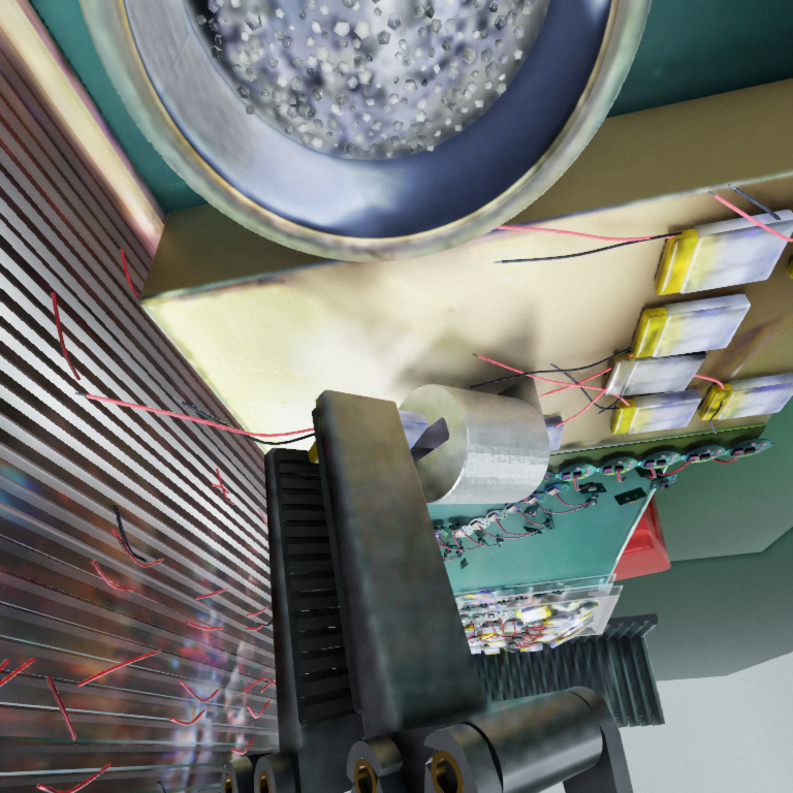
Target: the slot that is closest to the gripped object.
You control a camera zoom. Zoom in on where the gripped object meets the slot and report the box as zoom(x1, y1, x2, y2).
zoom(110, 200, 520, 610)
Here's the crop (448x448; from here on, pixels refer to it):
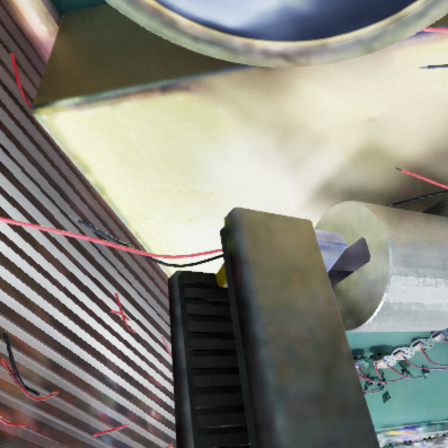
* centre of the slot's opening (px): [343, 265]
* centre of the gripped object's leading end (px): [326, 264]
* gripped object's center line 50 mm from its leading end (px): [146, 247]
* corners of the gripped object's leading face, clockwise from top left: [341, 231], [350, 246], [311, 295], [304, 280]
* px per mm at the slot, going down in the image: 3.6
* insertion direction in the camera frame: [0.79, 0.12, 0.60]
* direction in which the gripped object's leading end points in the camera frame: [0.79, 0.12, 0.61]
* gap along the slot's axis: 8 mm
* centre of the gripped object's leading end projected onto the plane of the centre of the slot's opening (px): [349, 266]
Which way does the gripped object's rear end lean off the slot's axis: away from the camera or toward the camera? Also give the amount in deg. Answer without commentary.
0 degrees
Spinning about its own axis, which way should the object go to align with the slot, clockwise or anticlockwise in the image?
It should go clockwise.
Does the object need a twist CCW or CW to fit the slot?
It needs a 16° twist CW.
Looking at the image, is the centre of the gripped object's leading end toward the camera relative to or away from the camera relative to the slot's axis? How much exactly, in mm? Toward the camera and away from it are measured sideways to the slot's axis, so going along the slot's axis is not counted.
toward, 3 mm
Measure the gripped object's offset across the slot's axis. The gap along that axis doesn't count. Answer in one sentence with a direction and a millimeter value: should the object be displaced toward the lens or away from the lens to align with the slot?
It should be displaced 3 mm away from the lens.
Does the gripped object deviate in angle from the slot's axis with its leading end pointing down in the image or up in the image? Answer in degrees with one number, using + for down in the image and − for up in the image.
0
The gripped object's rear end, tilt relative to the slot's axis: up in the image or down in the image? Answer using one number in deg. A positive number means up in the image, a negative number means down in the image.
0
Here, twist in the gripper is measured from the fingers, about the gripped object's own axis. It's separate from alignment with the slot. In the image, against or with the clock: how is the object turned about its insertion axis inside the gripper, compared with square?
against the clock
